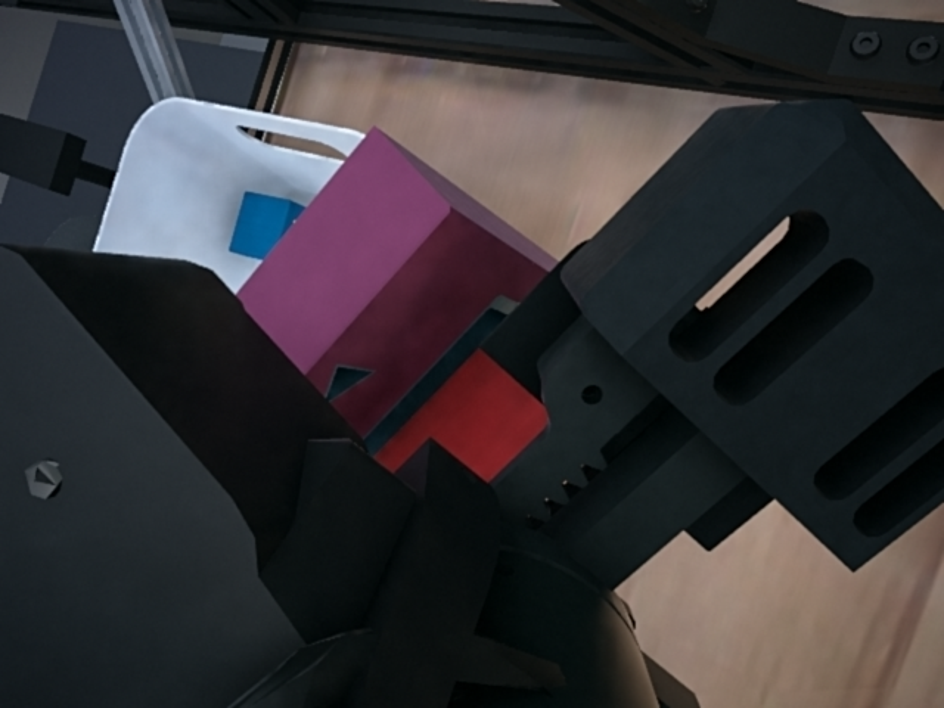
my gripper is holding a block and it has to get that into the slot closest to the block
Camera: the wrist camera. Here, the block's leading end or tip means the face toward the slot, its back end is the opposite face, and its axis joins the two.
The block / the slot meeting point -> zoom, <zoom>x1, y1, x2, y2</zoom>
<zoom>280, 240, 610, 570</zoom>
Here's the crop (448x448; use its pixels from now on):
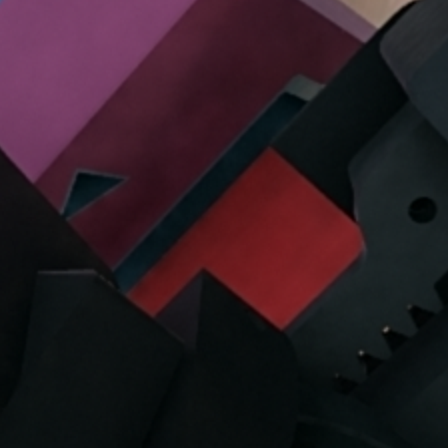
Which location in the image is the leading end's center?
(212, 222)
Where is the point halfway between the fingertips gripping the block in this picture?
(251, 265)
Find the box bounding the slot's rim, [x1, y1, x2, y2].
[79, 90, 315, 307]
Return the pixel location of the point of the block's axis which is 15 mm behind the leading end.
(254, 275)
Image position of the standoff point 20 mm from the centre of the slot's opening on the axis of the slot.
(256, 280)
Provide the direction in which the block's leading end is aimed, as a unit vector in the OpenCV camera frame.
[-0.61, -0.70, 0.37]
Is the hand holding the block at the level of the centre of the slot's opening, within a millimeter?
yes
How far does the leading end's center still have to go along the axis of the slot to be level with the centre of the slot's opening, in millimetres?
0 mm
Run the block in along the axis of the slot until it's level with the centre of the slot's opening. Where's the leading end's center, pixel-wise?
(211, 221)
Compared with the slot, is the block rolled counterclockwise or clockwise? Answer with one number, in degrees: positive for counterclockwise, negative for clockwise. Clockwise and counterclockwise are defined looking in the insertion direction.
-1
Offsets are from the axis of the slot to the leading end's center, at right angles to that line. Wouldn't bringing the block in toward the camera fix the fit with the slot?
Yes
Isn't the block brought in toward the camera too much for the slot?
No
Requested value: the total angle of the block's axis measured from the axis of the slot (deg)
1
